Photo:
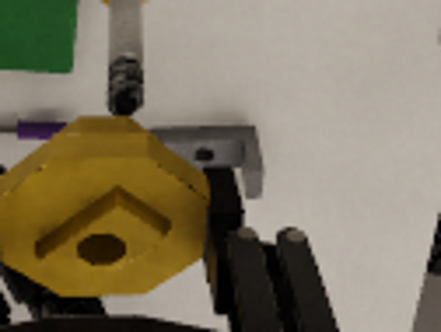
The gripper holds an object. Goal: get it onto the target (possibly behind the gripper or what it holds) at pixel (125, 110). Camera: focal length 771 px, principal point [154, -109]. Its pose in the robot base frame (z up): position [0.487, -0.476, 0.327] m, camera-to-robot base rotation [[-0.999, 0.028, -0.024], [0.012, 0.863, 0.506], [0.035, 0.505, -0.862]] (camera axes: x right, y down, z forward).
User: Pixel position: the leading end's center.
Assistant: [104, 155]
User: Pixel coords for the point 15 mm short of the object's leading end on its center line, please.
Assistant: [102, 205]
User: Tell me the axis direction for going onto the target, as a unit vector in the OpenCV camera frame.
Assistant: [-0.03, -0.51, 0.86]
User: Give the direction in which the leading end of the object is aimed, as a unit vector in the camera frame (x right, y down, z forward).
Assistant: [-0.04, -0.49, 0.87]
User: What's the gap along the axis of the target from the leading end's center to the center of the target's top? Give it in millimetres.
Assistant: 12 mm
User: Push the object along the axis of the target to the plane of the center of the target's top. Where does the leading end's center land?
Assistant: [105, 118]
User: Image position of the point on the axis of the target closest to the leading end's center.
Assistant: [125, 147]
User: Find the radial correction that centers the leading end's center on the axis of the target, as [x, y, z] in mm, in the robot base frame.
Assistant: [-5.5, -2.8, 0.0]
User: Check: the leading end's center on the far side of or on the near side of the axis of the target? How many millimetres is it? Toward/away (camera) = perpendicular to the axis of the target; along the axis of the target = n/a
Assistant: 3 mm to the far side
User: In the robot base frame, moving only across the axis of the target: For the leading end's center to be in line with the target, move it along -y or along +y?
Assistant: -y
